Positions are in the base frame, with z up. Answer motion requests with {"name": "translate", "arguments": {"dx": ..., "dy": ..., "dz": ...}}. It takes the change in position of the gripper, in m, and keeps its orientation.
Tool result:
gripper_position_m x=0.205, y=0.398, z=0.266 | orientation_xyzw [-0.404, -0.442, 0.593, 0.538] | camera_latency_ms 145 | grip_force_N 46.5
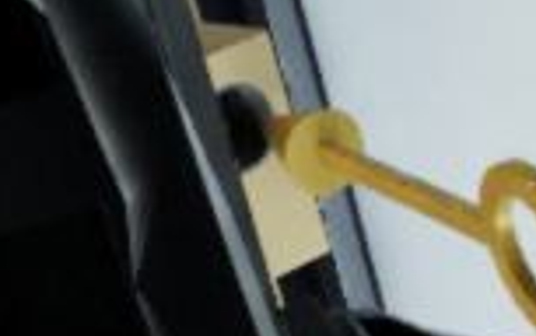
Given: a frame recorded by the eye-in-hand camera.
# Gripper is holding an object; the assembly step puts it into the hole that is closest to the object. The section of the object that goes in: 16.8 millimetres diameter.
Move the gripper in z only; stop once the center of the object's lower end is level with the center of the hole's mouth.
{"name": "translate", "arguments": {"dx": 0.000, "dy": 0.000, "dz": -0.002}}
